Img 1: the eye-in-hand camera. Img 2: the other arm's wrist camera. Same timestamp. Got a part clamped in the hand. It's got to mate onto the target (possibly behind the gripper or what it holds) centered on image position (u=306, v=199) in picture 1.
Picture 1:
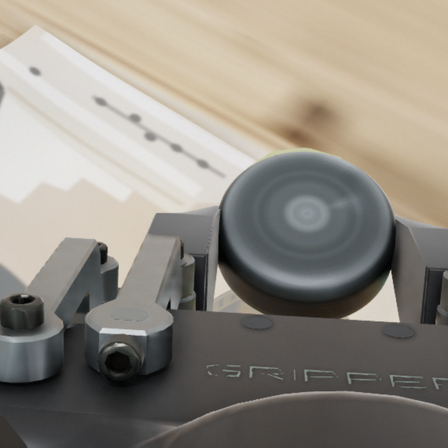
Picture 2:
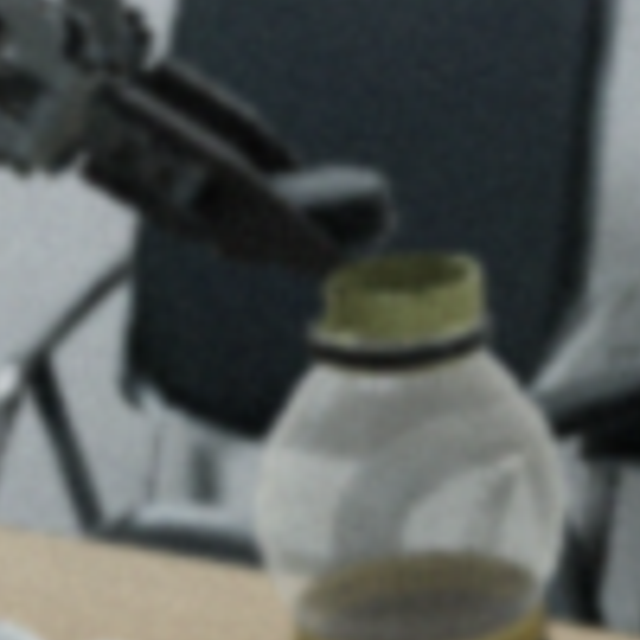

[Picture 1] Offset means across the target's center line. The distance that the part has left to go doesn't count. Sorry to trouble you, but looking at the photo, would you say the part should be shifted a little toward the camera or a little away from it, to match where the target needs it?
away

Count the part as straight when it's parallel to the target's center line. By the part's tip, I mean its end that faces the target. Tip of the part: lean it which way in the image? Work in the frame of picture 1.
Left

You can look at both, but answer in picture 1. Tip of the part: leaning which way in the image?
Right

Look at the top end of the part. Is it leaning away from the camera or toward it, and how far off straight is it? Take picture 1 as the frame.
Toward the camera, 3 degrees
